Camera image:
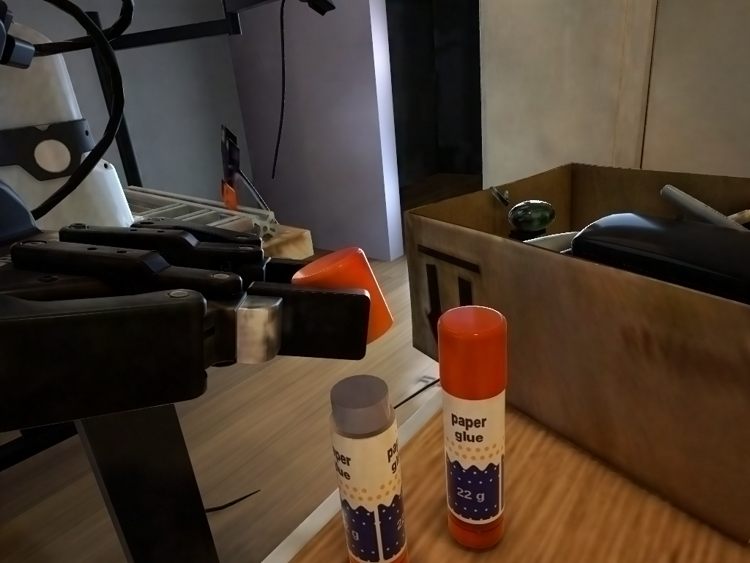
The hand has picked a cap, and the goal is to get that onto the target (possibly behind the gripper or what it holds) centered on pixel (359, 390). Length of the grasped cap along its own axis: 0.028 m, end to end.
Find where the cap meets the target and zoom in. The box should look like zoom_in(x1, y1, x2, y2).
zoom_in(240, 220, 500, 480)
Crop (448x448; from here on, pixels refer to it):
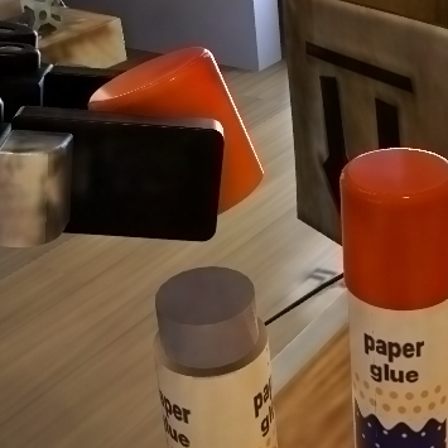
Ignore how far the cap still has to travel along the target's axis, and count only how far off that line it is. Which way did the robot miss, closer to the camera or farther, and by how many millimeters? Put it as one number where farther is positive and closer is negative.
-1 mm
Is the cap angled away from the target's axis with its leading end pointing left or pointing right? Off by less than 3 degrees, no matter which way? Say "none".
right
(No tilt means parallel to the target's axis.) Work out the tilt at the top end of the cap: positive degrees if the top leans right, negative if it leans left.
-17°
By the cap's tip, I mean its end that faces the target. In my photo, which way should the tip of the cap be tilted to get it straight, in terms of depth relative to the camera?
Away from the camera
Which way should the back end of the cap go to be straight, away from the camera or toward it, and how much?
Toward the camera, 7 degrees.
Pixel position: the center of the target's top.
(204,293)
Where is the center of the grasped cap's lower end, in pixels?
(203,197)
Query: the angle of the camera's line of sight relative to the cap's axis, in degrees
70 degrees
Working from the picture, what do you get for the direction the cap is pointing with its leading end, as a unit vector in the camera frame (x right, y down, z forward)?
[0.38, 0.88, 0.27]
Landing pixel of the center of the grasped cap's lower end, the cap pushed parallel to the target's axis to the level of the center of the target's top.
(214,295)
